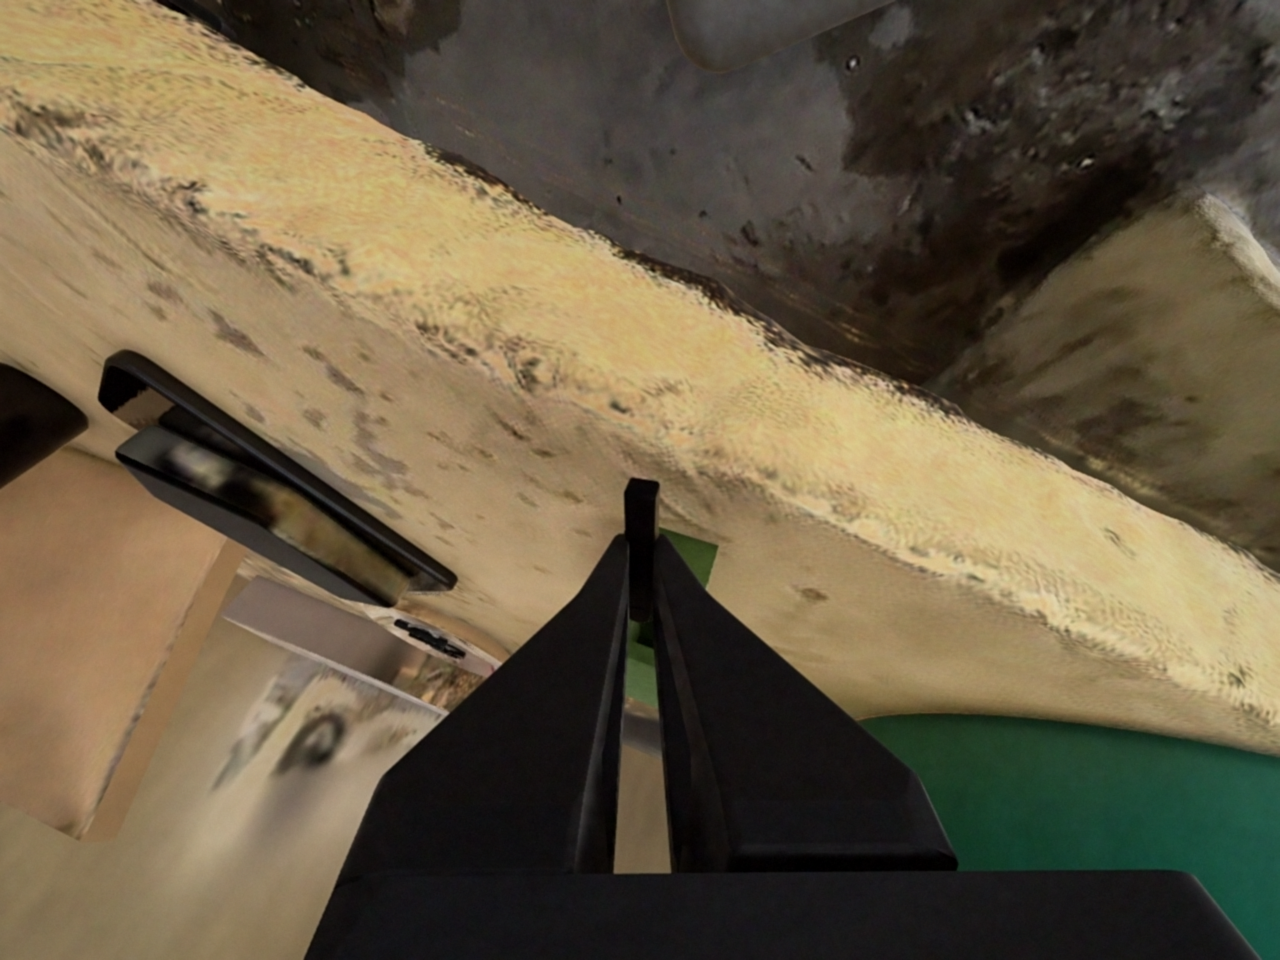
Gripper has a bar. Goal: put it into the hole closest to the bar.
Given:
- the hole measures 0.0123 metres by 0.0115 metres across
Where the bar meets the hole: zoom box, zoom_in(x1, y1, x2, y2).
zoom_in(570, 510, 740, 680)
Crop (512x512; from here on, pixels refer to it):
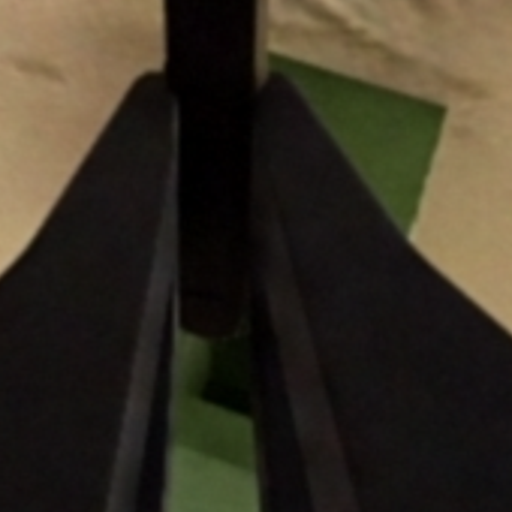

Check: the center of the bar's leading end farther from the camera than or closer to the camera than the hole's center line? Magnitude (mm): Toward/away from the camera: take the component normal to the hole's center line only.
0 mm

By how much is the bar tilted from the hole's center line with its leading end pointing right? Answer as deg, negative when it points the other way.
1

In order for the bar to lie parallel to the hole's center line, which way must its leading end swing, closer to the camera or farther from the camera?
farther

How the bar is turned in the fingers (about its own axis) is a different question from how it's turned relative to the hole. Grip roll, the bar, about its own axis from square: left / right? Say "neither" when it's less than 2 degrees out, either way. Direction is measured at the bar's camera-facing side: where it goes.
left

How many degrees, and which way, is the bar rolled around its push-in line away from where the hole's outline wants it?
6° counterclockwise.

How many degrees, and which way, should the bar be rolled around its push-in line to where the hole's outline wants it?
6° clockwise.

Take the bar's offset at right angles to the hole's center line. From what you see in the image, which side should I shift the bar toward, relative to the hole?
The right

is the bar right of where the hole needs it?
no

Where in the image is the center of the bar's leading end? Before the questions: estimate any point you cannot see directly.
(217, 310)

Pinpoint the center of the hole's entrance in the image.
(247, 354)

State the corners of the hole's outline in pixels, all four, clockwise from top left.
(209, 281), (324, 322), (288, 432), (167, 387)

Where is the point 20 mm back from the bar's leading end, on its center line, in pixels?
(217, 170)

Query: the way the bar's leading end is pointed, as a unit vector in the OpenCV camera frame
[0.00, 0.76, 0.65]

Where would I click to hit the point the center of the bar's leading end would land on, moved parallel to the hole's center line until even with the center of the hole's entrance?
(216, 357)

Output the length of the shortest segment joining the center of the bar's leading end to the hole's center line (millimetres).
3
